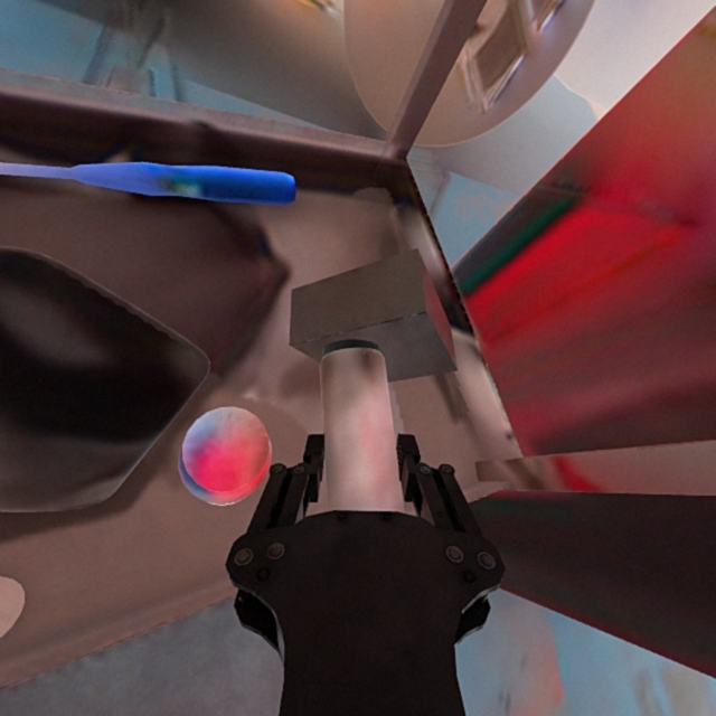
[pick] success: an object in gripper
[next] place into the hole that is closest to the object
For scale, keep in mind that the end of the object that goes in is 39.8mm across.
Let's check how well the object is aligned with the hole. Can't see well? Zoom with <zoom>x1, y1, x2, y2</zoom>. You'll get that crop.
<zoom>160, 250, 480, 570</zoom>
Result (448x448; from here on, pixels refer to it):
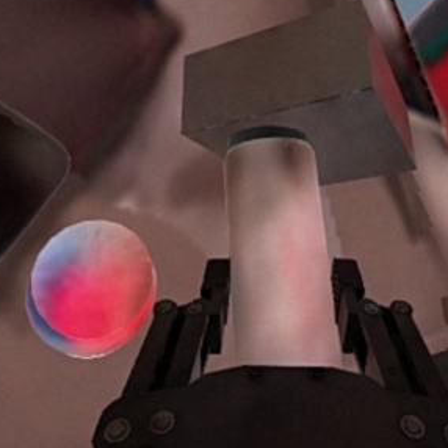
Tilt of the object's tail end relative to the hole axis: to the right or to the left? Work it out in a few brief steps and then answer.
Leading end at (268, 150)
50 mm back along its center line: (280, 270)
If it were straight, that would be at (272, 270)
The difference has a component of 7.4 px to the right
At about 2.54 px/mm, that's 7.4 / 2.54 = 2.9 mm
Its tail end leans asin(2.9 / 50) = 3° that way, so its leading end points to the left
Answer: Right
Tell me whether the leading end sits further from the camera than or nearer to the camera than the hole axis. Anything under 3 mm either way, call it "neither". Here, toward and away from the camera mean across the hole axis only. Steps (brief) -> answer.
Leading end at (268, 150), hole at (268, 143)
Gap along the axis ≈ 12.9 mm
Pushed straight in, it lands at (267, 123)
Its miss has a component of 19.3 px nearer to the camera
Scale that way ≈ 0.86 px/mm
Offset = 19.3 / 0.86 = 22.4 mm
Answer: Nearer
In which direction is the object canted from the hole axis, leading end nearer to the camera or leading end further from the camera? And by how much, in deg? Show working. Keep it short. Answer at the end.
If it were straight, the object would be seen about 69° from end-on
It's seen about 73° from end-on
Its tail end leans 73 - 69 = 4° further from the camera, so its leading end points nearer to the camera
Answer: Nearer, 4°
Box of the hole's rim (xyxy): [227, 126, 308, 157]
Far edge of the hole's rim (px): (268, 157)
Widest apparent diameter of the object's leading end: 85 px
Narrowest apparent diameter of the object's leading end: 25 px
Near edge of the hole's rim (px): (267, 125)
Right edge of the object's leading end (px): (311, 147)
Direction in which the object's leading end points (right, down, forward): [-0.10, -0.95, 0.28]
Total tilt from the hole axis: 6°
